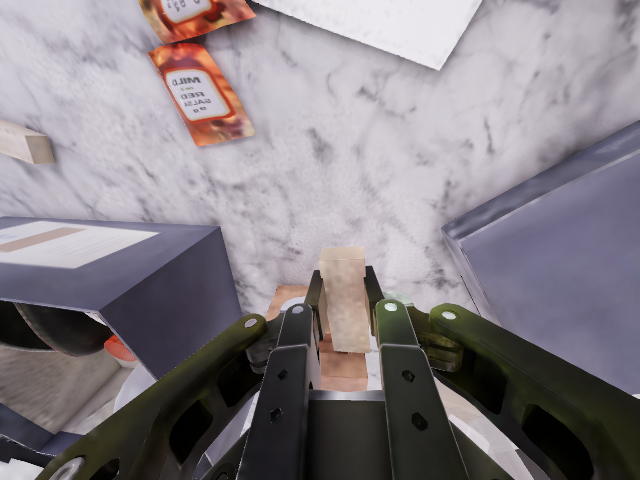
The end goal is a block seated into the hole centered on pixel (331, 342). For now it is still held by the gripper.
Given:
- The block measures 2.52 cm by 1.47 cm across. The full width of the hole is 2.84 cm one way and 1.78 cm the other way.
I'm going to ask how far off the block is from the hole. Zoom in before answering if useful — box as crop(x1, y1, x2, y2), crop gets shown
crop(240, 210, 510, 480)
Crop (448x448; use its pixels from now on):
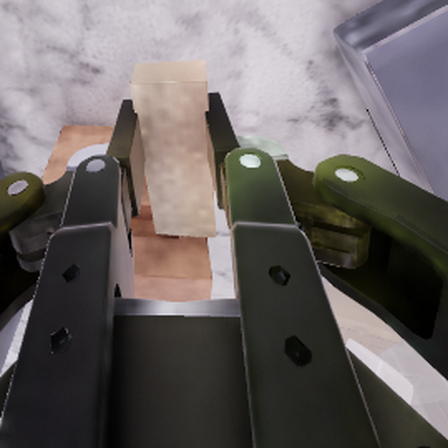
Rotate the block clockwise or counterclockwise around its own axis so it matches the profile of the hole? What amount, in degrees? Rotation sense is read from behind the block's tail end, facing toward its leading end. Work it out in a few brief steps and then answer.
Across its leading end, its midline runs from (157, 218) to (215, 222)
Matched to the hole, that would run from (157, 221) to (215, 219)
So it's rolled about 5° clockwise
Answer: counterclockwise, 5°
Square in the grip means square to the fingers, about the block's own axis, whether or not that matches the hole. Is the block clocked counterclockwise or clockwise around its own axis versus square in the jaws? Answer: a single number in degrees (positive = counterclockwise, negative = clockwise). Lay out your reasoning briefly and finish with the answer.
Across its leading end, its midline runs from (157, 218) to (215, 222)
Square in the fingers, that would run from (157, 221) to (215, 219)
So it's rolled about 5° clockwise
Answer: -5
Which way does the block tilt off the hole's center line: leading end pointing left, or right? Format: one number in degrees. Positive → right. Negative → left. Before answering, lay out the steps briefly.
Leading end at (185, 220)
50 mm back along its center line: (175, 130)
If it were straight, that would be at (191, 133)
The difference has a component of 15.6 px left
At about 2.73 px/mm, that's 15.6 / 2.73 = 5.7 mm
Its tail end leans asin(5.7 / 50) = 7° that way, so its leading end points right
Answer: 7
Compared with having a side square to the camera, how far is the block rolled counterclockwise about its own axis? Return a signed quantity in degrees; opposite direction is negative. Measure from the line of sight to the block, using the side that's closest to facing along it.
-7
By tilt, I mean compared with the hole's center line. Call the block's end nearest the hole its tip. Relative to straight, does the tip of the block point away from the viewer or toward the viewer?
toward
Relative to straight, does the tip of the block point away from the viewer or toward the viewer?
toward
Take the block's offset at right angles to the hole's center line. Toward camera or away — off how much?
14.1 mm toward the camera.
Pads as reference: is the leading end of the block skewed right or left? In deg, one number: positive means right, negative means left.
0
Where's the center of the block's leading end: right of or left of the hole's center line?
right
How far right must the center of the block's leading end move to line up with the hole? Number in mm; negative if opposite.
-16.0
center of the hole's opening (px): (152, 220)
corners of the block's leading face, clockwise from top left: (159, 204), (214, 207), (216, 238), (155, 234)
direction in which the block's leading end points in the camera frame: [0.15, 0.90, 0.41]
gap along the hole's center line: 22.7 mm
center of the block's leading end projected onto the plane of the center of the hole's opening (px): (184, 251)
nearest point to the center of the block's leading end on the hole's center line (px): (151, 190)
